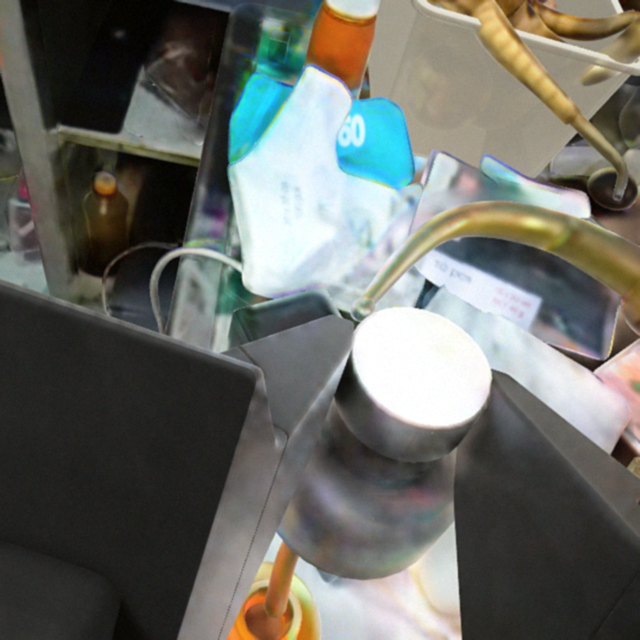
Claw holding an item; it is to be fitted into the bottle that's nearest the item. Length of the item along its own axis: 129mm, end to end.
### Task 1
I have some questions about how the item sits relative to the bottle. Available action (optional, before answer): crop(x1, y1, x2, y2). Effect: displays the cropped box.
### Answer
crop(220, 540, 320, 640)
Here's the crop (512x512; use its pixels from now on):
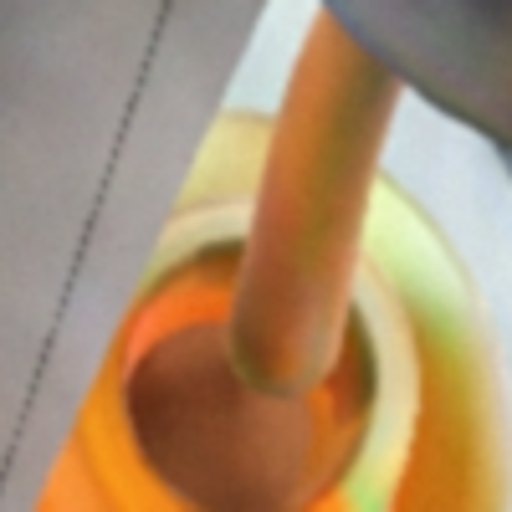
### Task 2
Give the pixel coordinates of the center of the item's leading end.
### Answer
(279,341)
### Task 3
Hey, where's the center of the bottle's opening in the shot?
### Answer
(249,378)
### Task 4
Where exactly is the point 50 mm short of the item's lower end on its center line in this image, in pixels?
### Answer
(450,32)
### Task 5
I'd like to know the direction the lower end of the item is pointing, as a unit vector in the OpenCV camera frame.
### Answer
[-0.22, 0.63, 0.75]
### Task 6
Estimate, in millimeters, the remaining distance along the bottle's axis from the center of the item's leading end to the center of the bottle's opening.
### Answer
Unclear from nearly end-on: roughly 0 to 5 mm. A side view would help.
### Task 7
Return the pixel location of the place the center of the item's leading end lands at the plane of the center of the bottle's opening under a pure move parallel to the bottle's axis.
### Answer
(278,342)
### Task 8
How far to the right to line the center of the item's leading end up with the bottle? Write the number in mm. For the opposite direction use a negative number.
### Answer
-1.7
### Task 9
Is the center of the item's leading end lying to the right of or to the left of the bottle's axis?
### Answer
right
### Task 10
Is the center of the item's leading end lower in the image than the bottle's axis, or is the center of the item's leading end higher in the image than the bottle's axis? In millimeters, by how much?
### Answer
higher, 2.0 mm
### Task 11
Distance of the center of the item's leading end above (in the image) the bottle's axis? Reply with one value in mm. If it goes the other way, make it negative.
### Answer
2.0
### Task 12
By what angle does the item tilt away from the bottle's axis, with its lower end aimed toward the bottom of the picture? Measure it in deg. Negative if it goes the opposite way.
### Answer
4.4
